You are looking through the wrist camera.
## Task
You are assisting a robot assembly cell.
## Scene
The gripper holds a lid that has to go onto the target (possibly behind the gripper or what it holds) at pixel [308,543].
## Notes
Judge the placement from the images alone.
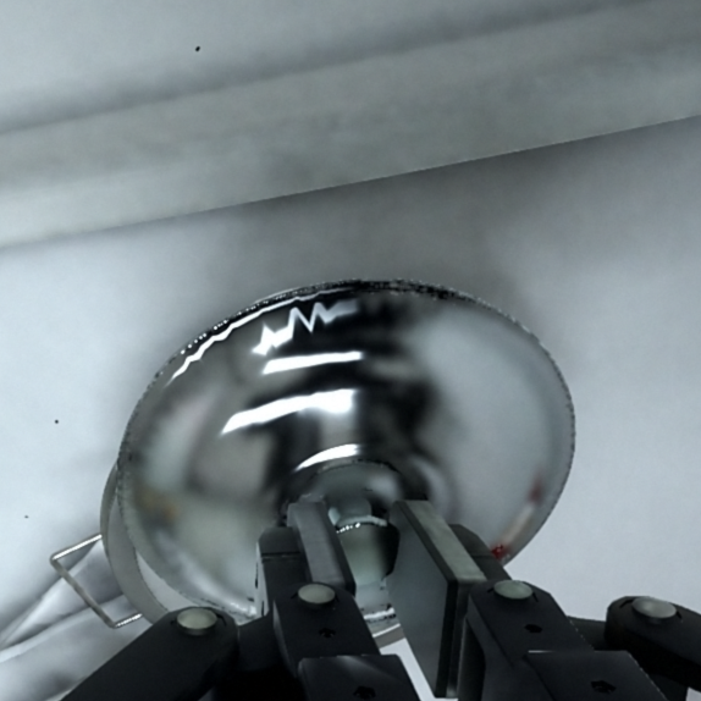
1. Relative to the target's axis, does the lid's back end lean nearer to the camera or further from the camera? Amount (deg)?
nearer, 1°

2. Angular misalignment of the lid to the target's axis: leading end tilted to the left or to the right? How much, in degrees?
0°

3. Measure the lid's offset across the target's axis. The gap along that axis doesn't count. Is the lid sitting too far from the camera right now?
No

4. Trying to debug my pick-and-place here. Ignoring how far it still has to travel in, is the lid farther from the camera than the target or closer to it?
Closer
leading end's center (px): (343, 484)
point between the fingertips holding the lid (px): (354, 548)
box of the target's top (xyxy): [107, 376, 511, 666]
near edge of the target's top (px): (269, 381)
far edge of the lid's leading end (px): (370, 625)
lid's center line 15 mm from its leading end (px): (355, 532)
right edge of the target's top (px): (513, 502)
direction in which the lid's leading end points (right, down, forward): [-0.04, -0.64, 0.77]
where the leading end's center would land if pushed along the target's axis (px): (335, 452)
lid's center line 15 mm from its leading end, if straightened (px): (355, 533)
